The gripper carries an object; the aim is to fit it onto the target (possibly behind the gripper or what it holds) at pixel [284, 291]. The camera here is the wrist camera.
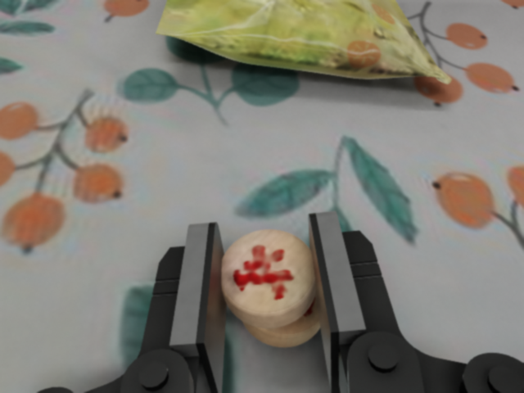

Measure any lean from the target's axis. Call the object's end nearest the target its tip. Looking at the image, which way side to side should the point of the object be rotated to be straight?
Left

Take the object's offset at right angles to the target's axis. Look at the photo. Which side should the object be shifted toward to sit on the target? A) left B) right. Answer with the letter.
B

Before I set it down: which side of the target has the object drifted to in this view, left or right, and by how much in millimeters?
Left, 4 millimeters

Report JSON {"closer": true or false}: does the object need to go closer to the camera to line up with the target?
{"closer": false}

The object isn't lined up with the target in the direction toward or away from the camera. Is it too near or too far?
Too near
